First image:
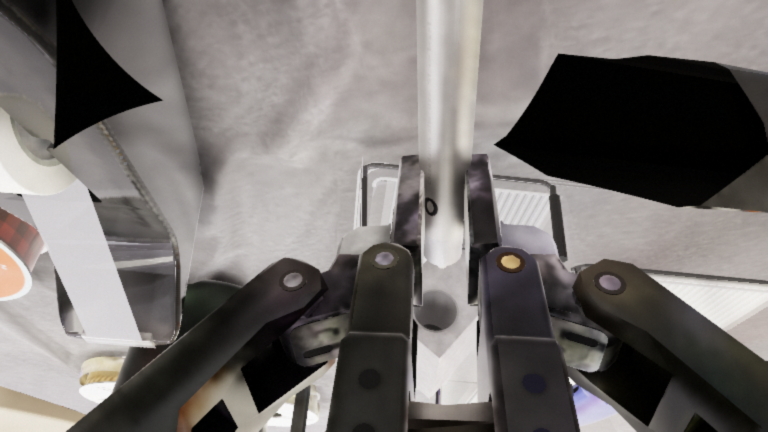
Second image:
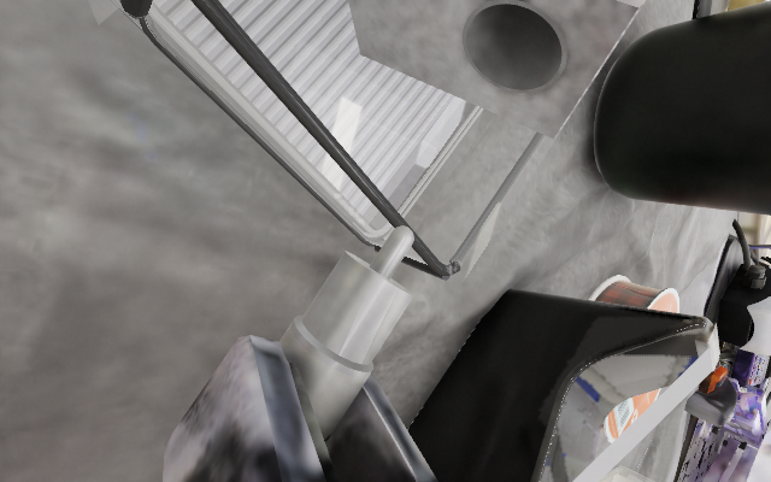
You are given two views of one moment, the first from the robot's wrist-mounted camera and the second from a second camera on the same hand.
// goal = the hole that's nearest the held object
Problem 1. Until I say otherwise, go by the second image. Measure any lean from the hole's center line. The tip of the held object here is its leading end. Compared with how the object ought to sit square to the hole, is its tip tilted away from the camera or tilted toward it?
Toward it

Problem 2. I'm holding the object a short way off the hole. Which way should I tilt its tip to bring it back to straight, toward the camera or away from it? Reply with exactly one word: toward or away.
away

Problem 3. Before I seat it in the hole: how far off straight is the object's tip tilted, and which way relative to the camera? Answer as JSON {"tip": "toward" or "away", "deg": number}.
{"tip": "toward", "deg": 8}

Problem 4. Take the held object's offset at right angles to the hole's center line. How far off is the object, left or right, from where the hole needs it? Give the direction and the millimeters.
0.8 mm right
